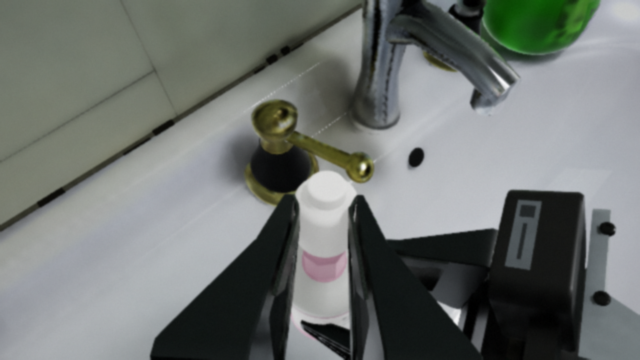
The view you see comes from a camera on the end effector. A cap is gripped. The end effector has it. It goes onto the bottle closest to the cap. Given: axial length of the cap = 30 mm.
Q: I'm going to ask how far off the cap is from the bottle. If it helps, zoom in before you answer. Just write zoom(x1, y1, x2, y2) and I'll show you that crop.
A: zoom(260, 150, 400, 290)
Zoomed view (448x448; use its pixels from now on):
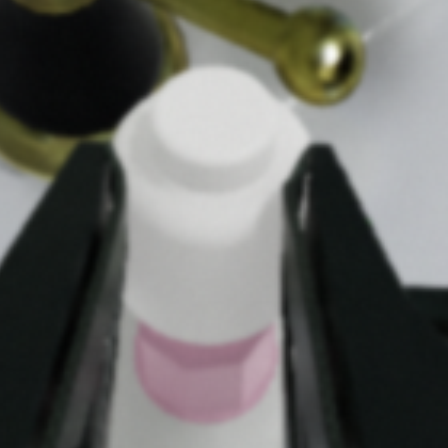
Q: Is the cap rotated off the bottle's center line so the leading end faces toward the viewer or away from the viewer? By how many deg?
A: 11° toward
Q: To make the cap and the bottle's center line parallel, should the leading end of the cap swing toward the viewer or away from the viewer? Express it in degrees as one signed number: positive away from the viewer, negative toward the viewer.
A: 11
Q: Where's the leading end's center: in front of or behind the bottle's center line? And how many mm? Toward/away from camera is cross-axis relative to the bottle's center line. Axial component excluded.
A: 3.7 mm behind
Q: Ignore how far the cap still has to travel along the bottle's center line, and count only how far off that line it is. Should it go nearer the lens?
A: Yes
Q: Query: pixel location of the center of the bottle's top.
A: [203, 302]
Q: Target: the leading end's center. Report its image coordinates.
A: [207, 261]
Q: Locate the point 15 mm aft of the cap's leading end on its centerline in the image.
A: [210, 190]
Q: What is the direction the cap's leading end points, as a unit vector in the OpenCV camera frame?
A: [-0.01, 0.64, 0.76]
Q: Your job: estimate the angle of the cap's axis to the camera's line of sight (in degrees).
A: 33
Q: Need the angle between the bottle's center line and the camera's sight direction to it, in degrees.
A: 21
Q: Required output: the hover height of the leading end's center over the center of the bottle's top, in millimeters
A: 4.6
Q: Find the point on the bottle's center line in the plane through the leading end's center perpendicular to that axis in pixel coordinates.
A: [203, 289]
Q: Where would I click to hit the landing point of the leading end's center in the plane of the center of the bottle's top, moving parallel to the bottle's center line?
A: [208, 275]
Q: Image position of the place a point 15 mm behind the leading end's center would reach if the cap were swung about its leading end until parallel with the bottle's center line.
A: [206, 211]
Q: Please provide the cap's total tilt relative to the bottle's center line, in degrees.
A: 11
